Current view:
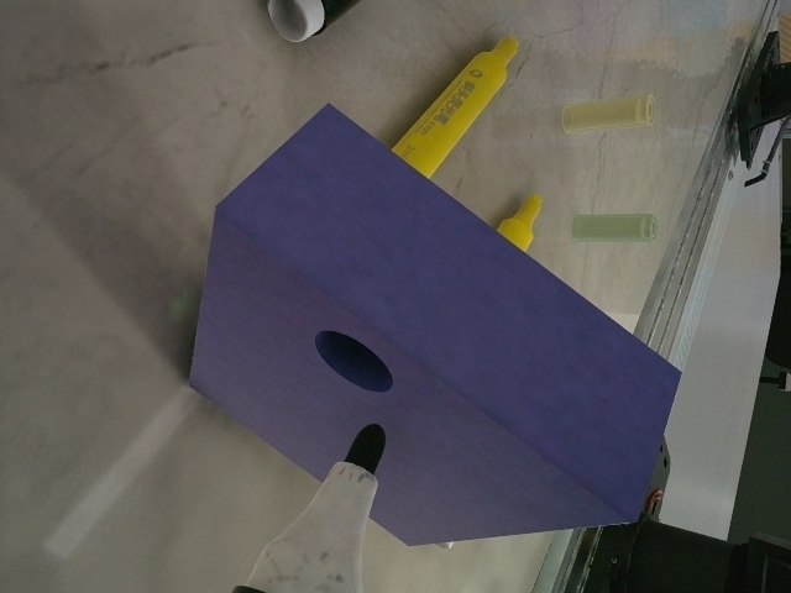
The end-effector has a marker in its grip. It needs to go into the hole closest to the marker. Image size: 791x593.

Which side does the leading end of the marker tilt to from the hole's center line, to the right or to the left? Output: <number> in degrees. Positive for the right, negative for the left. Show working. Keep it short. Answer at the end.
Leading end at (378, 425)
20 mm back along its center line: (316, 563)
If it were straight, that would be at (296, 554)
The difference has a component of 20.8 px to the right
At about 8.11 px/mm, that's 20.8 / 8.11 = 2.6 mm
Its back end leans asin(2.6 / 20) = 7° that way, so its leading end points to the left
Answer: -7
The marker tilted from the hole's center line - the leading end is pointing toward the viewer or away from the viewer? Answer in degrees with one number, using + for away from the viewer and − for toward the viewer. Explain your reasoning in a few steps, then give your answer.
If it were straight, the marker would be seen about 69° from end-on
It's seen about 66° from end-on
Its back end leans 69 - 66 = 3° toward the viewer, so its leading end points away from the viewer
Answer: 3
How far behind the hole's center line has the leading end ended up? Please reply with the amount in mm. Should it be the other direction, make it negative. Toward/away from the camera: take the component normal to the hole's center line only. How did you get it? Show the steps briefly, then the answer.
Leading end at (378, 425), hole at (353, 362)
Gap along the axis ≈ 4.6 mm
Pushed straight in, it lands at (394, 400)
Its miss has a component of 8.2 px away from the viewer
Scale that way ≈ 2.82 px/mm
Offset = 8.2 / 2.82 = 2.9 mm
Answer: 2.9
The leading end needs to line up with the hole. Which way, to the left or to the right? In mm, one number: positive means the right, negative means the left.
-8.0
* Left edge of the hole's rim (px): (315, 336)
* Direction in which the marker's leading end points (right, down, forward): [0.36, -0.72, 0.59]
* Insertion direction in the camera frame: [0.49, -0.69, 0.53]
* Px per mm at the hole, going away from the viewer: 2.9
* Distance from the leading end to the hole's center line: 8.5 mm
